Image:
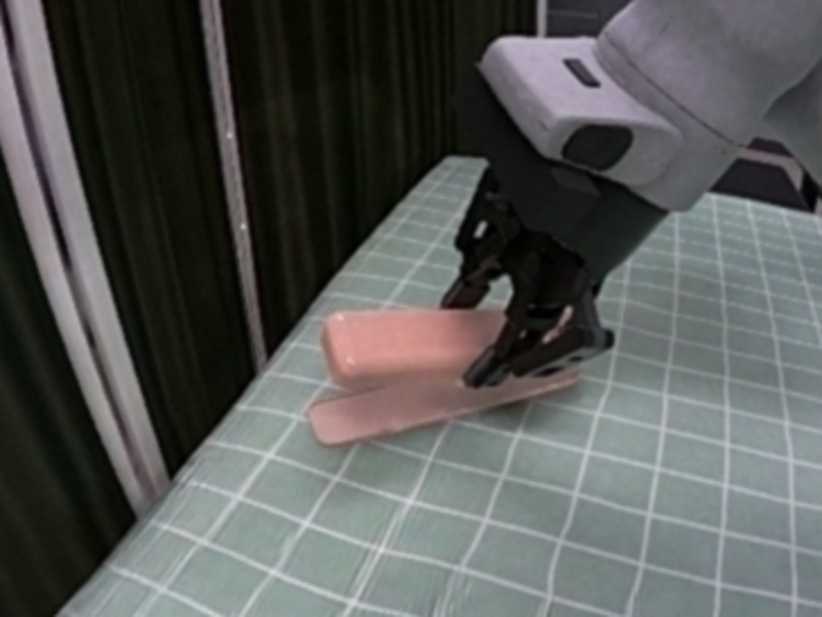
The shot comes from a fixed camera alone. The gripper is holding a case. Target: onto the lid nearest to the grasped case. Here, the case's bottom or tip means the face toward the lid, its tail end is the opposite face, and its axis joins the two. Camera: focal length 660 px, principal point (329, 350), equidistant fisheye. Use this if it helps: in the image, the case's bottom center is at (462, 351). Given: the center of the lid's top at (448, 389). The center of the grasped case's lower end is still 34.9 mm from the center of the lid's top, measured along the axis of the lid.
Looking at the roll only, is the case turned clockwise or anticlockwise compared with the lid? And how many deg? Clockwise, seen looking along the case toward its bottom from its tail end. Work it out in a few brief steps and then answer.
Across its bottom, its midline runs from (451, 324) to (474, 379)
Matched to the lid, that would run from (451, 324) to (473, 379)
So it's rolled about 1° anticlockwise
Answer: 1° anticlockwise
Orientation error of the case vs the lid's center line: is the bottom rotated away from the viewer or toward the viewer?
away
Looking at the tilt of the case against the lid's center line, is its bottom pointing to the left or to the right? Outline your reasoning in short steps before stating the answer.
Bottom at (462, 351)
20 mm back along its center line: (475, 333)
If it were straight, that would be at (463, 326)
The difference has a component of 11.9 px to the right
At about 1.56 px/mm, that's 11.9 / 1.56 = 7.6 mm
Its tail end leans asin(7.6 / 20) = 22° that way, so its bottom points to the left
Answer: left
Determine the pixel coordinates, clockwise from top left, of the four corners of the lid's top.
(301, 400), (551, 340), (585, 376), (319, 447)
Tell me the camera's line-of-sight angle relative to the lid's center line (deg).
51
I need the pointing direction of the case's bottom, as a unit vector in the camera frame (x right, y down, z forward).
[-0.27, 0.58, 0.77]
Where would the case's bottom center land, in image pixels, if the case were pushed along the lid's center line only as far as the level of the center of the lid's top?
(460, 392)
